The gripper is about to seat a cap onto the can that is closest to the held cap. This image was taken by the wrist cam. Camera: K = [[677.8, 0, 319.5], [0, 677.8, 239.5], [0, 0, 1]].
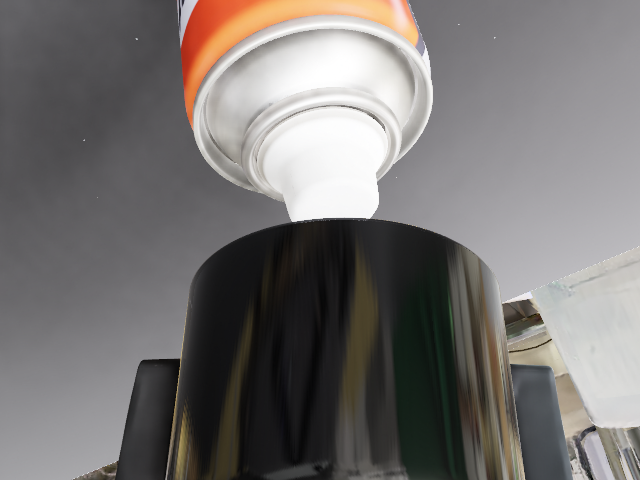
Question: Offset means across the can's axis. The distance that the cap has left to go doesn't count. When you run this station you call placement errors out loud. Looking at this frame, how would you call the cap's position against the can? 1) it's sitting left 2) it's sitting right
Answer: 1
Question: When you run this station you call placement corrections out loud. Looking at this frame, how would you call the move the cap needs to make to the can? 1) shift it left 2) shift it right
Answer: 2
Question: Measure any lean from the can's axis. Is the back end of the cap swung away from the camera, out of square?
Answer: No
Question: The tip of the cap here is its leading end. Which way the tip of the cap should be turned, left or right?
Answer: It should be turned to the left.
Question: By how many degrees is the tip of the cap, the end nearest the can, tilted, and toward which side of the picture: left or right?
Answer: 10.2° to the right
